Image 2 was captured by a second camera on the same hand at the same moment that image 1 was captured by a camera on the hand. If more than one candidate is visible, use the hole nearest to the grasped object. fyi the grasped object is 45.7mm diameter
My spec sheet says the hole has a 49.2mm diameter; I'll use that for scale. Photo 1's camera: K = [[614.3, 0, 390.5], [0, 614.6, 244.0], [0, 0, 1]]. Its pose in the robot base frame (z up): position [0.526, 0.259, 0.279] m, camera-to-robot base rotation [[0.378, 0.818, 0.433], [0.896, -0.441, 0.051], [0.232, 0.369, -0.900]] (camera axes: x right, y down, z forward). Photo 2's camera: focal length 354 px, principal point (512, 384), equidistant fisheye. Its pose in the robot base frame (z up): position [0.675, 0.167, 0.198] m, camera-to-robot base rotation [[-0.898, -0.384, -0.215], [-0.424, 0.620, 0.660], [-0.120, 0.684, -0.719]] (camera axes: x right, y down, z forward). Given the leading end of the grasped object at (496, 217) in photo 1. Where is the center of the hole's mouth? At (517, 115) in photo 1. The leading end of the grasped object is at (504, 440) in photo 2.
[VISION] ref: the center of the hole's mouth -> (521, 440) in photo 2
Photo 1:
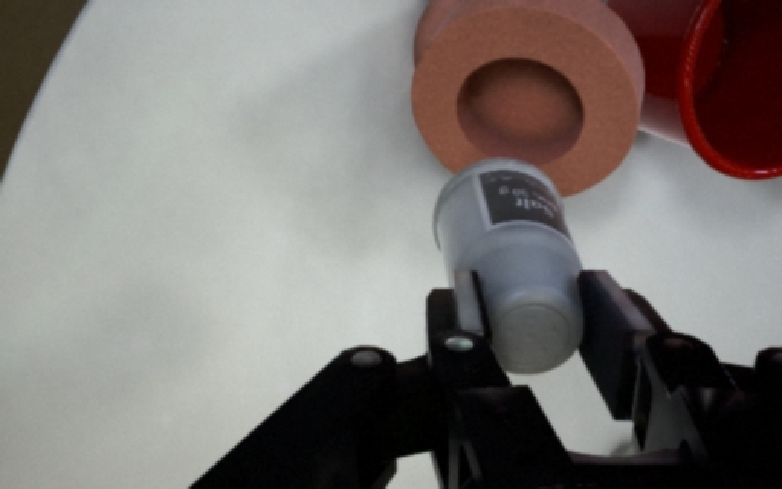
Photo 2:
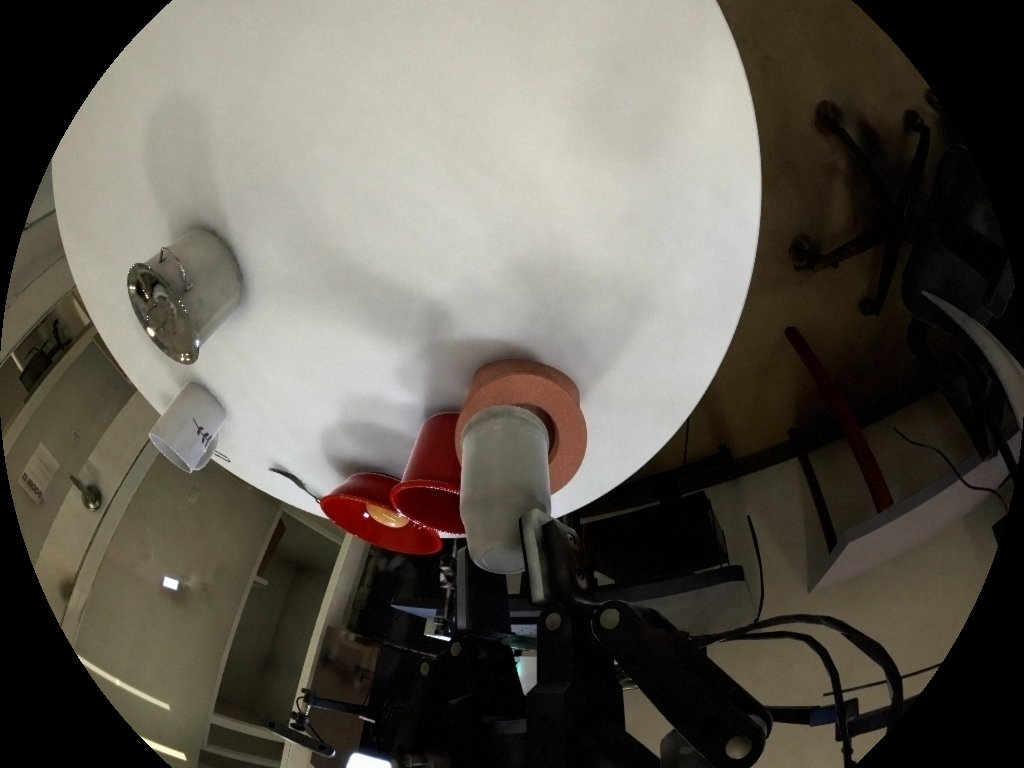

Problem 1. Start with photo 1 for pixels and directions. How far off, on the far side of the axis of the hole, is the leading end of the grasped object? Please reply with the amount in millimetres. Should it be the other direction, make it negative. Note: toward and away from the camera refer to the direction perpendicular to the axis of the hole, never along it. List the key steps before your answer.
Photo 1: leading end at (496, 217), hole at (517, 115)
Photo 2: leading end at (504, 440), hole at (521, 440)
Let g be the gap along the axis, d the offset away from photo 1's camera, and s the offset to the right in photo 1
s ≈ 5.7 mm
In photo 1 it looks 35.7 mm out along the axis: 0.59 g + 0.81 d - 0.02 s = 35.7
In photo 2 it looks -2.6 mm out along the axis: 0.21 g - 0.95 d + 0.22 s = -2.6
Solving: g = 42.3 mm, d = 13.4 mm
=> 13.4
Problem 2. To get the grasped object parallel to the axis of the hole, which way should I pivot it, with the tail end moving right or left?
left
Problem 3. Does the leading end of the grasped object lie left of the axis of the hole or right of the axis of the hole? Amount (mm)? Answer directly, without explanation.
5.7 mm right
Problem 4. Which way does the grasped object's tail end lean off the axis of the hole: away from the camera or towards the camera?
towards
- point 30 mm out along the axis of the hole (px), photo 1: (499, 163)
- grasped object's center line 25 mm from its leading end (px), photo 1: (505, 250)
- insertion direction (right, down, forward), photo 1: [0.35, -0.70, 0.63]
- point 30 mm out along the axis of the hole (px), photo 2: (525, 451)
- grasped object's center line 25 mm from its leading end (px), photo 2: (505, 474)
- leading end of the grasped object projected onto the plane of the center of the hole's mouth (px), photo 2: (503, 427)
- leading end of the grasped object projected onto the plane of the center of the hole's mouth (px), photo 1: (521, 146)
